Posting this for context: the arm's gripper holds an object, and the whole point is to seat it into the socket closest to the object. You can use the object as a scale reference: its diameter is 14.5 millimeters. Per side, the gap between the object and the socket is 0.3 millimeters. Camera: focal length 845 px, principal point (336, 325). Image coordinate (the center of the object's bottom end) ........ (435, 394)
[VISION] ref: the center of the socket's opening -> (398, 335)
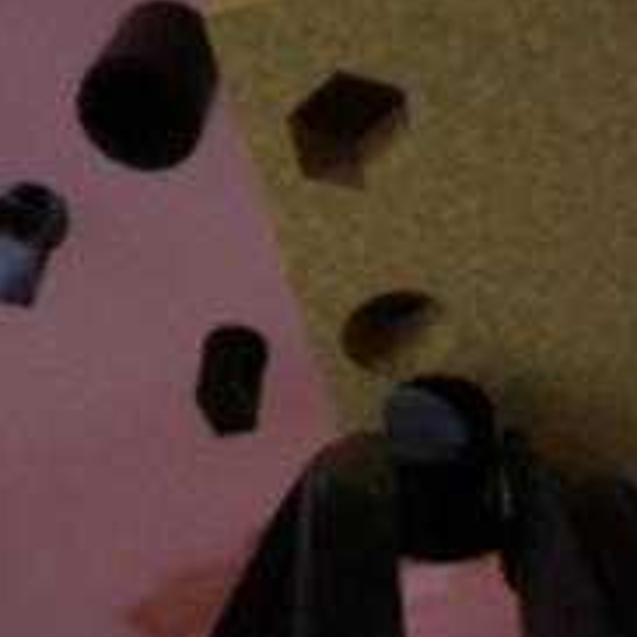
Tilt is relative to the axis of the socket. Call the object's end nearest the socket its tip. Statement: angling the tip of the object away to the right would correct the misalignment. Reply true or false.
false
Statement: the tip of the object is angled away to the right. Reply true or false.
true
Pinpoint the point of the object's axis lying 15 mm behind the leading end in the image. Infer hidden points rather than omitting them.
(441, 498)
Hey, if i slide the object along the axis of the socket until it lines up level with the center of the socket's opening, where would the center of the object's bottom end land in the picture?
(428, 361)
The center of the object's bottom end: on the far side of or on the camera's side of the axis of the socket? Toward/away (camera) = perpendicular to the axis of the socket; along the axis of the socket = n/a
Far side
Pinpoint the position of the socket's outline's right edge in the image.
(456, 325)
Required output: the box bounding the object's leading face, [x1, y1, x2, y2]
[384, 364, 487, 422]
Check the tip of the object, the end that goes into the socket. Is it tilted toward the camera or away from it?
Toward the camera
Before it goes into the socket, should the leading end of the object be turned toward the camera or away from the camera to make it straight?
away
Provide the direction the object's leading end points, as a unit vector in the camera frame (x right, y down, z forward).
[0.03, -0.78, 0.63]
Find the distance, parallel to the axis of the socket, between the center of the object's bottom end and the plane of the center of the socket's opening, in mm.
6.4 mm
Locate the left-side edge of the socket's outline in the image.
(341, 346)
